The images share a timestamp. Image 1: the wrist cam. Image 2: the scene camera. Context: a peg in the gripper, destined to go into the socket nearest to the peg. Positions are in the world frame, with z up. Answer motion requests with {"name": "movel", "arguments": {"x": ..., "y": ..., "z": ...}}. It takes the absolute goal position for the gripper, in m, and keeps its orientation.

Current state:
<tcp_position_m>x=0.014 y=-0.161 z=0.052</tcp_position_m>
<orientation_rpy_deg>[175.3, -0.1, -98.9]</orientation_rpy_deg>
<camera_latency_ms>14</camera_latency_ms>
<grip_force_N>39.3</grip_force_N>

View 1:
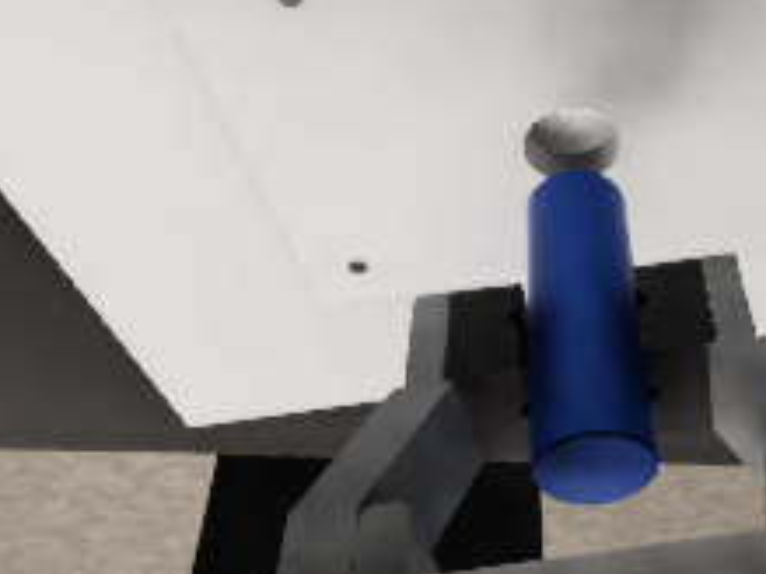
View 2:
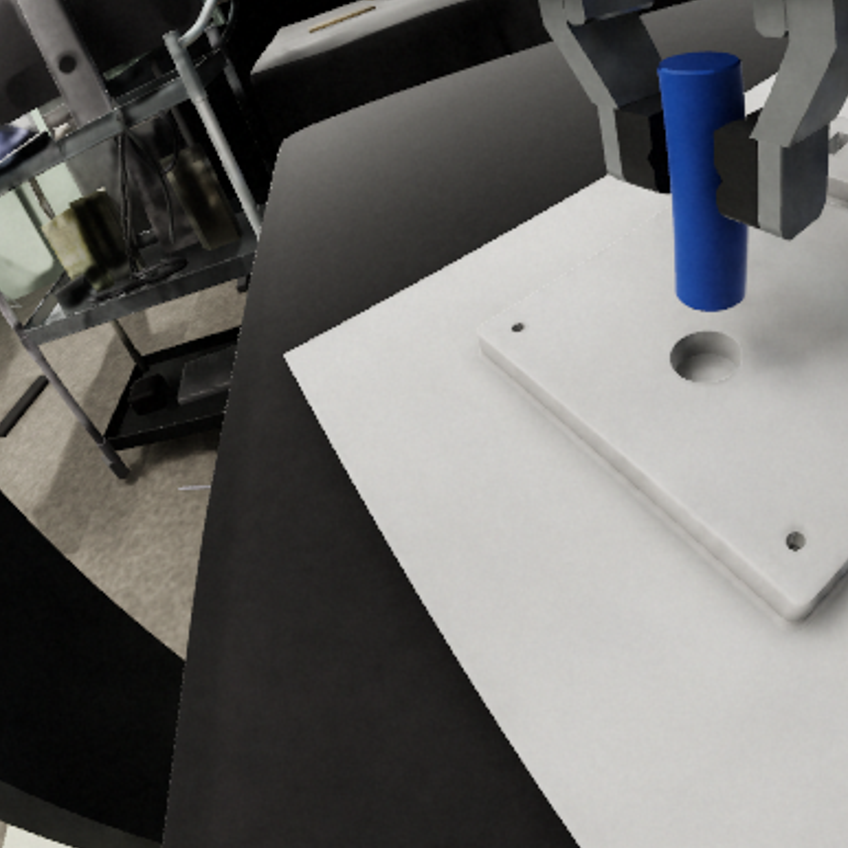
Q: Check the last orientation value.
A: [175.3, -0.1, -98.9]
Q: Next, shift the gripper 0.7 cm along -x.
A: {"name": "movel", "arguments": {"x": 0.007, "y": -0.161, "z": 0.052}}
